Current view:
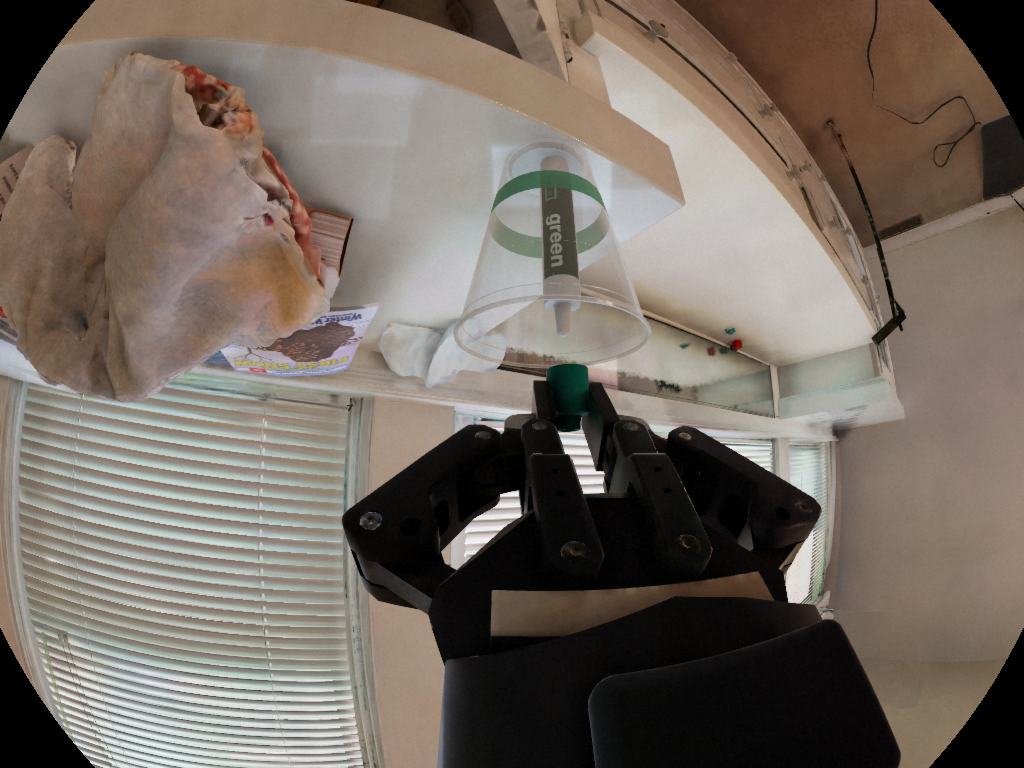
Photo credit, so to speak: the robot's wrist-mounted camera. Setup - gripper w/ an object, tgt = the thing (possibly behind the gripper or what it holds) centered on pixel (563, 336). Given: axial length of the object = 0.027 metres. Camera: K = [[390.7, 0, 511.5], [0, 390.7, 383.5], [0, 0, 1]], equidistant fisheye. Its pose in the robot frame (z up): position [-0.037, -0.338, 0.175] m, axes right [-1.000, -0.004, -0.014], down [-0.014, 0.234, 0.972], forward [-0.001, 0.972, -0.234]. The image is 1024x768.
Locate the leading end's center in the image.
(567, 368)
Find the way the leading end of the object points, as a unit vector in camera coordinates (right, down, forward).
[0.02, -0.97, 0.25]
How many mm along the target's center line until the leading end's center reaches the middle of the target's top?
16 mm
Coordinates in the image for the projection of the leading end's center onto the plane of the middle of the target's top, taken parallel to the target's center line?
(566, 334)
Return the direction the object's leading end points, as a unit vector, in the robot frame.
[0.00, 0.02, -1.00]
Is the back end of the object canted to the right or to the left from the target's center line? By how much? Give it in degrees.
0°
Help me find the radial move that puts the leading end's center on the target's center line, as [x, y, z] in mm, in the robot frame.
[0.9, 2.9, 0.0]
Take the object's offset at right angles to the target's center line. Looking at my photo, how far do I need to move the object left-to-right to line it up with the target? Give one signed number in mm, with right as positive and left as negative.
-1 mm
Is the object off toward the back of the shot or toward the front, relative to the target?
Toward the front
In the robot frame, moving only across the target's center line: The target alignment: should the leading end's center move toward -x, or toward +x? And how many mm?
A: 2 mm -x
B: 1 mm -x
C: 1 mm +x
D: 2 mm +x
C
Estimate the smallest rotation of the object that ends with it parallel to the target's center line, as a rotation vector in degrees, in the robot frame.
[-1, 0, 0]
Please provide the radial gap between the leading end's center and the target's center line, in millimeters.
3
